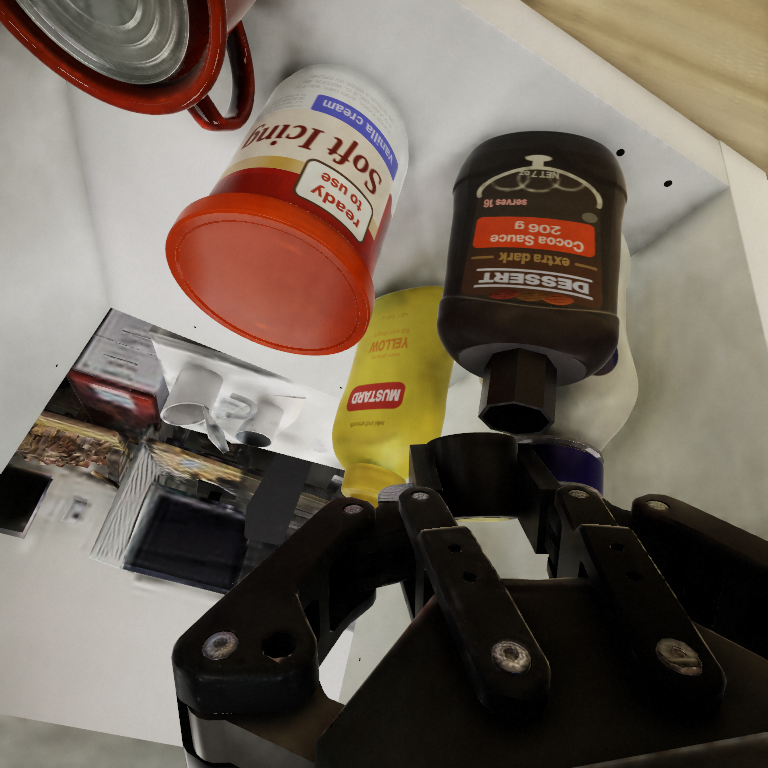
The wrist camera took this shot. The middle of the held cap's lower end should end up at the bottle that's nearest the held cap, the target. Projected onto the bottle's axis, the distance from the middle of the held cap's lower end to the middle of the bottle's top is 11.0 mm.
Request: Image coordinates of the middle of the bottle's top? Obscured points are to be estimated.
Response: (515, 419)
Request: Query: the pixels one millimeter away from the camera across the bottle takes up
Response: 1.3
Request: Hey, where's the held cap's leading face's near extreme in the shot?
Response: (472, 432)
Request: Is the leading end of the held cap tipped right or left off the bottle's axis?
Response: left
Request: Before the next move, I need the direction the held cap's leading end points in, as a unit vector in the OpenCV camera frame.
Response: [-0.01, -0.94, 0.35]
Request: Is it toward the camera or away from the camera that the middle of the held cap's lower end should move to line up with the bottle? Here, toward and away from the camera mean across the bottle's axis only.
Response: toward
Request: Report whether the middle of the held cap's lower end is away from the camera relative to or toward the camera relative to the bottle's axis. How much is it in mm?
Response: away, 1.2 mm
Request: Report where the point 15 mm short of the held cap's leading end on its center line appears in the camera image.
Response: (474, 485)
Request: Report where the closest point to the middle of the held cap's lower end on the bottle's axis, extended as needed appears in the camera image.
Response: (512, 447)
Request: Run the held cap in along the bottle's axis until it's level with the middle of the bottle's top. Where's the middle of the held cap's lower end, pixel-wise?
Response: (474, 416)
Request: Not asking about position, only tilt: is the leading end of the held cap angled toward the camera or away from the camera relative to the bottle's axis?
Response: toward
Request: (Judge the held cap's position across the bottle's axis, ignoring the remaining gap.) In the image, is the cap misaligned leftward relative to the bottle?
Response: Yes
